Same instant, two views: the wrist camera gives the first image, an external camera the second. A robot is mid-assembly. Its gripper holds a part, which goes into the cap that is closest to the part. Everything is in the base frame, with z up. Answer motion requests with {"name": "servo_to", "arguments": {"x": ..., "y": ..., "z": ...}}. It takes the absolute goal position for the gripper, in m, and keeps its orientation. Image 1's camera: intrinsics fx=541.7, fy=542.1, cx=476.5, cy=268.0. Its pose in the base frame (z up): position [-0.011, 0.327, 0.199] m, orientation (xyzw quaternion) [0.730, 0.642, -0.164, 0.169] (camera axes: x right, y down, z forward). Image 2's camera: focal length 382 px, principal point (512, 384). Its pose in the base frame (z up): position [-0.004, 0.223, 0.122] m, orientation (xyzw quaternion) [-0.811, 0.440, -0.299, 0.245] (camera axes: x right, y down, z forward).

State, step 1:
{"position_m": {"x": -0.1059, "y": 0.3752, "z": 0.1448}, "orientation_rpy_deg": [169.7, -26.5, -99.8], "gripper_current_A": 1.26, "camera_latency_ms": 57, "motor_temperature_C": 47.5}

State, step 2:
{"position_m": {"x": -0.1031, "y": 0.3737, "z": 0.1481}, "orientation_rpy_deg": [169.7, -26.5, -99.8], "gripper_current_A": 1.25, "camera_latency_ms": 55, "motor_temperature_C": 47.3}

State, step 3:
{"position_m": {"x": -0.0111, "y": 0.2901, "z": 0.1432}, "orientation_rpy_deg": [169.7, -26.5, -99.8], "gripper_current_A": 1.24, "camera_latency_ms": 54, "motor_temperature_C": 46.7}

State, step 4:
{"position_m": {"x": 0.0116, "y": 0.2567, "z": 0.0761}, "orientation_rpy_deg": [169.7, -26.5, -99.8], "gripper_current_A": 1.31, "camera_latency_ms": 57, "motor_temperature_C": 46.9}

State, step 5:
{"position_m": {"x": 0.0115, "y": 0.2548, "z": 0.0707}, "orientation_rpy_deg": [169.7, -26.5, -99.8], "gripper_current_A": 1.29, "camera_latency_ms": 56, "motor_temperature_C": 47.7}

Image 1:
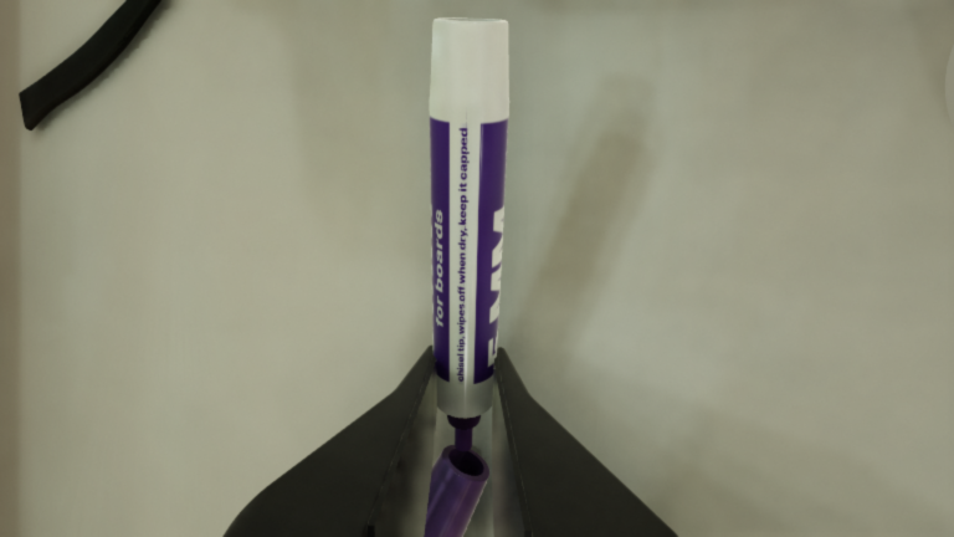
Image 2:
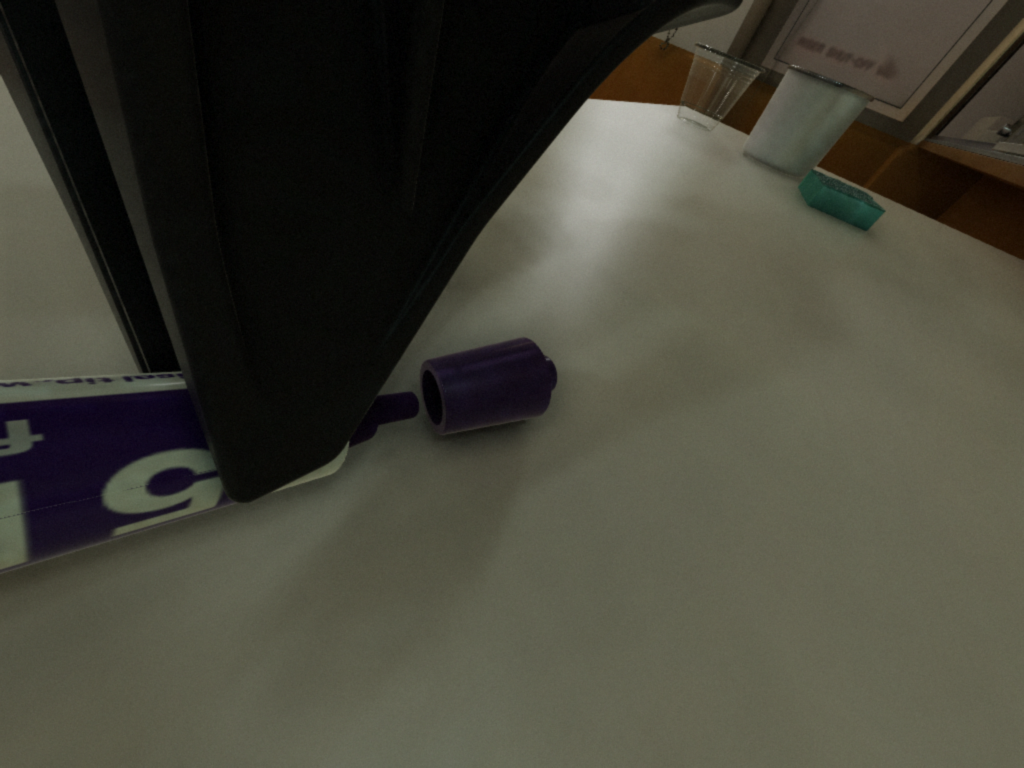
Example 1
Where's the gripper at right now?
{"x": 0.0115, "y": 0.2548, "z": 0.0707}

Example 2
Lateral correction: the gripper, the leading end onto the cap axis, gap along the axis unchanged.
{"name": "servo_to", "arguments": {"x": 0.0126, "y": 0.2563, "z": 0.0690}}

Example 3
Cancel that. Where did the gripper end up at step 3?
{"x": -0.0111, "y": 0.2901, "z": 0.1432}

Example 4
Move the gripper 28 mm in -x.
{"name": "servo_to", "arguments": {"x": -0.0165, "y": 0.2548, "z": 0.0707}}
